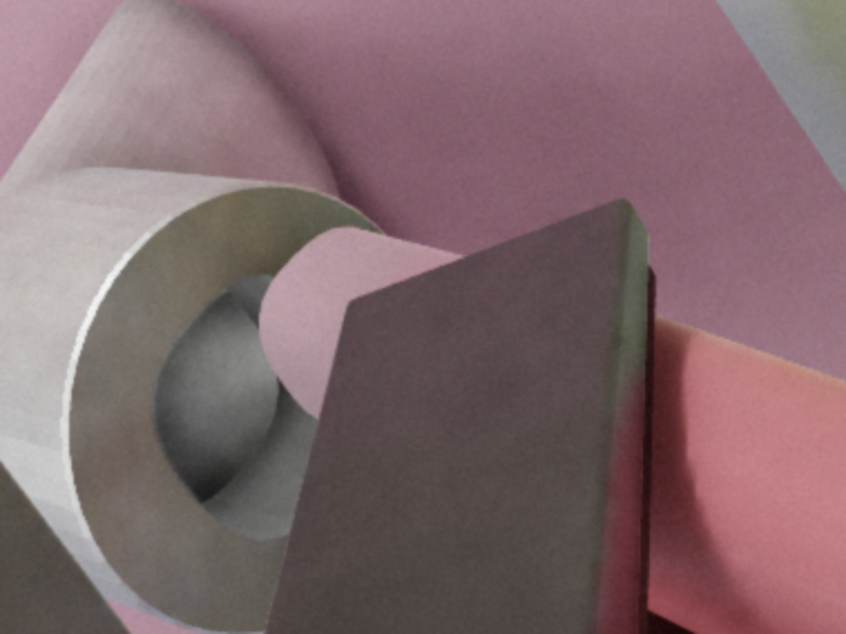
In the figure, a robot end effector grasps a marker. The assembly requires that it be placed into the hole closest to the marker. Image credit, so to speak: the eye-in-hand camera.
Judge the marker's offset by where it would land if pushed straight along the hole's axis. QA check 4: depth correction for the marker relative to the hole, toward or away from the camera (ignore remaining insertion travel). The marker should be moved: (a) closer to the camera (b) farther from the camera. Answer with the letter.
b
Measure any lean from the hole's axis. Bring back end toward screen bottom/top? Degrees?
Toward screen top, 7.2°
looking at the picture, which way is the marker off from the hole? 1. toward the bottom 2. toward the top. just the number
2
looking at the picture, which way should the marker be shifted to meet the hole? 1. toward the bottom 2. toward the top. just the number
1
